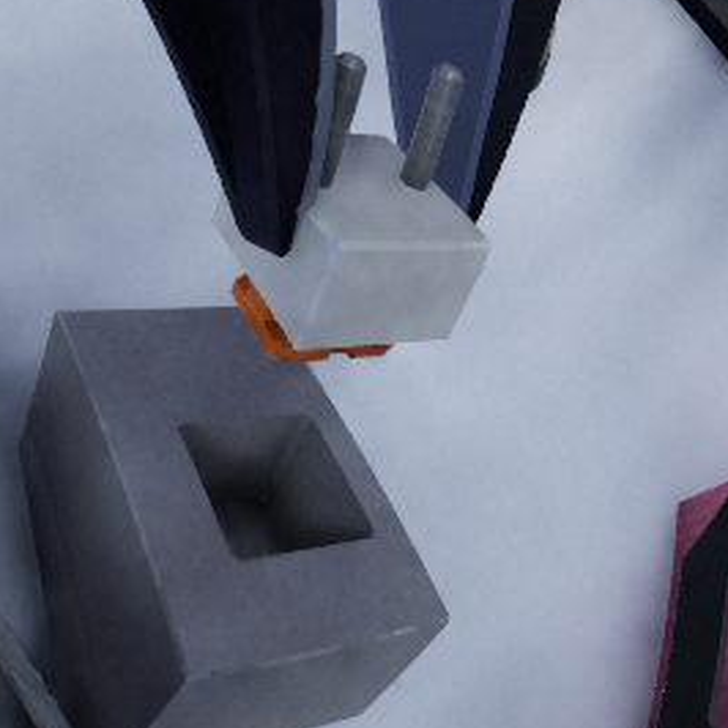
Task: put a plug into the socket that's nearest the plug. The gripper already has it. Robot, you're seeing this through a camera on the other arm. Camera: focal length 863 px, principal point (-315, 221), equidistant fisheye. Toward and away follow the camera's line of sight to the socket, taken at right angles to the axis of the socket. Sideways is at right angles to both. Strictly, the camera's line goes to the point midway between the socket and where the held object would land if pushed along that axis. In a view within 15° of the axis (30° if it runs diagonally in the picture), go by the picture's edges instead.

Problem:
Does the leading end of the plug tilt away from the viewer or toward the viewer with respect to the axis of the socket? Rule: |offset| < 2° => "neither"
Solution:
neither
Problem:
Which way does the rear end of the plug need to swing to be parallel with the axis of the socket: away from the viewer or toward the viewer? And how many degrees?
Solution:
away, 1°
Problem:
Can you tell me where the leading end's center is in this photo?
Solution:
(311, 321)
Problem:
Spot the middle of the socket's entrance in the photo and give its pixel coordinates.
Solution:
(277, 480)
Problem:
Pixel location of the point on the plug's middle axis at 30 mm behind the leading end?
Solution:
(390, 110)
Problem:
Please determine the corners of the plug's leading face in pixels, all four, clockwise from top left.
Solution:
(221, 285), (345, 282), (399, 358), (270, 368)
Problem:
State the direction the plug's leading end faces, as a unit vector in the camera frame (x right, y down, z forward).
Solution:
[0.05, 0.84, 0.55]
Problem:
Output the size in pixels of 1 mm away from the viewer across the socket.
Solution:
4.3
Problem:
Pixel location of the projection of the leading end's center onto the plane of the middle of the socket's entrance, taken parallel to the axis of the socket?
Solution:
(236, 482)
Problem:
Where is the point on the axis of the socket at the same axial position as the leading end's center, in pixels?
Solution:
(355, 322)
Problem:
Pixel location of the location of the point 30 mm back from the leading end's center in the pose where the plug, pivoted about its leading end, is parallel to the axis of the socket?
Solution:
(387, 107)
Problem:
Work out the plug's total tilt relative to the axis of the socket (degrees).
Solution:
1°
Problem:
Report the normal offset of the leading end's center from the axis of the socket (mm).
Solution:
7.5 mm
